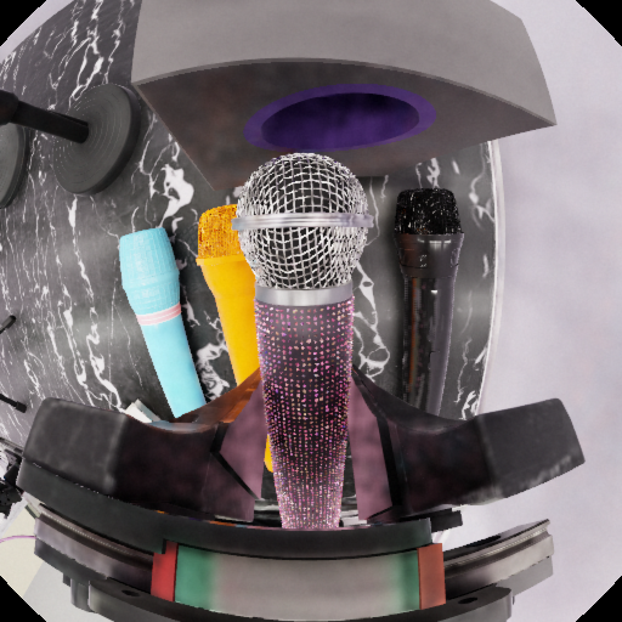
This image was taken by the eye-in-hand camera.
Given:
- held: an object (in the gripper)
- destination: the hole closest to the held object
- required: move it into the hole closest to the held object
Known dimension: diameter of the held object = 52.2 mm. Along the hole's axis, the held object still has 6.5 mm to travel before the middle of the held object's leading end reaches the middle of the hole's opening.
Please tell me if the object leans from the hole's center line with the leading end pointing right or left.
Right
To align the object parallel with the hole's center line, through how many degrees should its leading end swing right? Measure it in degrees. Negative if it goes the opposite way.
-6
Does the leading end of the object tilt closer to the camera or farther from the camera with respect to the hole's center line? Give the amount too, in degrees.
0°
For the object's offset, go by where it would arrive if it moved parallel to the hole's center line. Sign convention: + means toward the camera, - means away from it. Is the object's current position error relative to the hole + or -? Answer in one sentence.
The error is -.
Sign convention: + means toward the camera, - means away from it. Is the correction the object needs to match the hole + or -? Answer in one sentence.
The correction is +.
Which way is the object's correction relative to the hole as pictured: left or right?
Right
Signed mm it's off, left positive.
15.0 mm
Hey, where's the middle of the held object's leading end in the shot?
(301, 155)
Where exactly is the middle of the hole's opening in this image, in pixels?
(340, 127)
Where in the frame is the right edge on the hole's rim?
(416, 125)
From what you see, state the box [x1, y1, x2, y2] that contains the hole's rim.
[260, 93, 419, 149]
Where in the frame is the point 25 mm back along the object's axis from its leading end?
(302, 219)
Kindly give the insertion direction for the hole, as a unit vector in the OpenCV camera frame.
[-0.11, -0.95, -0.29]
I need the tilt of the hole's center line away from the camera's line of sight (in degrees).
70
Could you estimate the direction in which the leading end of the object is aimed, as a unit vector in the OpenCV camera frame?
[-0.01, -0.96, -0.29]
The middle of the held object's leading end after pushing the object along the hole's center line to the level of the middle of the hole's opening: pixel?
(299, 139)
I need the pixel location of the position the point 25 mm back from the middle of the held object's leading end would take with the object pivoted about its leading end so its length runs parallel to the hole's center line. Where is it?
(309, 219)
